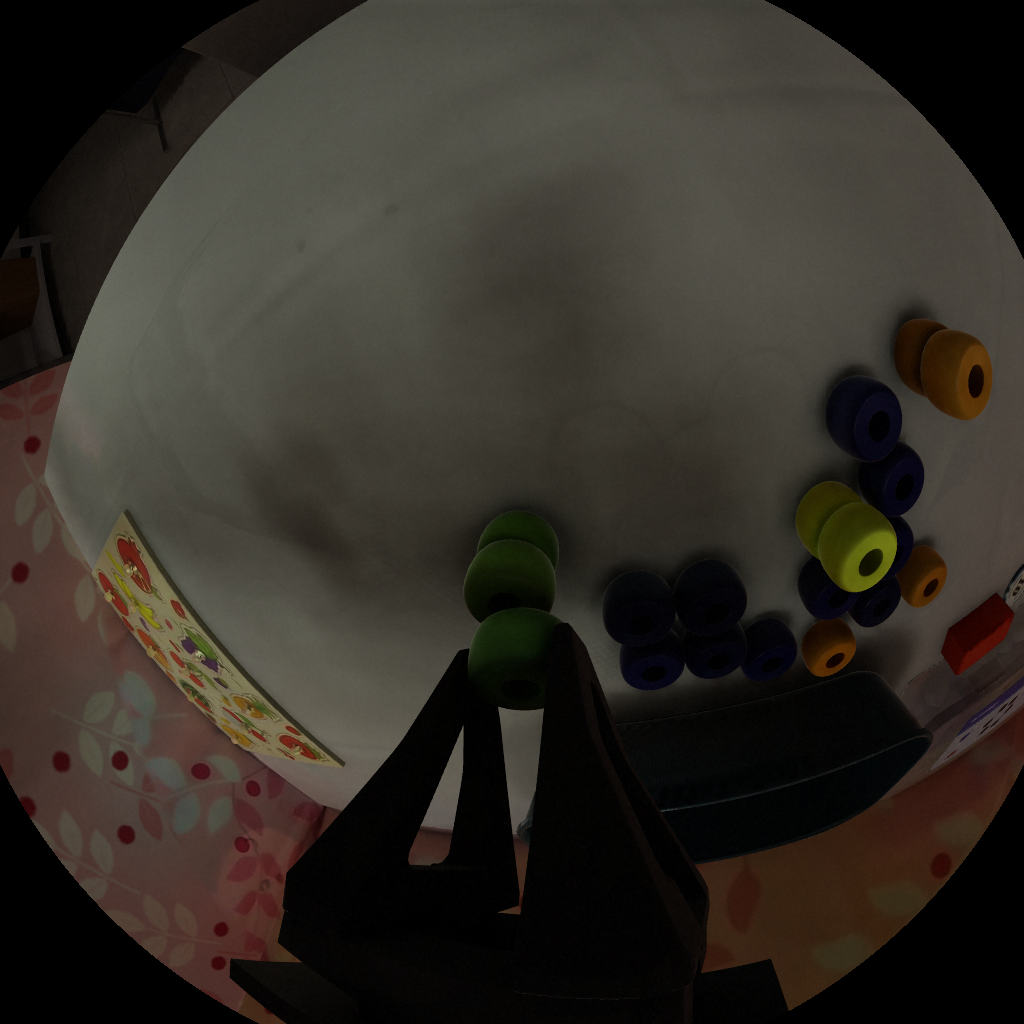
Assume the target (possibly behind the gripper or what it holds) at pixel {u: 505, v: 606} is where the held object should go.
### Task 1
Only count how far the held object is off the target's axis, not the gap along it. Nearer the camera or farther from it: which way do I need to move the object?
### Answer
Nearer the camera.
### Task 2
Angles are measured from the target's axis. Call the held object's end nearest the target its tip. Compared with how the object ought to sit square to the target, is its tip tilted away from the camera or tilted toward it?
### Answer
Toward it
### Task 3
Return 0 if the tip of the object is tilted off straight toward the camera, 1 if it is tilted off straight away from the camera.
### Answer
0
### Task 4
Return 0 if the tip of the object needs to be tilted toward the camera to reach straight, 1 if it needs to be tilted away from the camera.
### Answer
1
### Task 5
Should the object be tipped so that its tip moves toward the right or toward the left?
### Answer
Its tip should move toward the right.
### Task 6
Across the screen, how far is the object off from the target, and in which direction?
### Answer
7.1 mm to the right
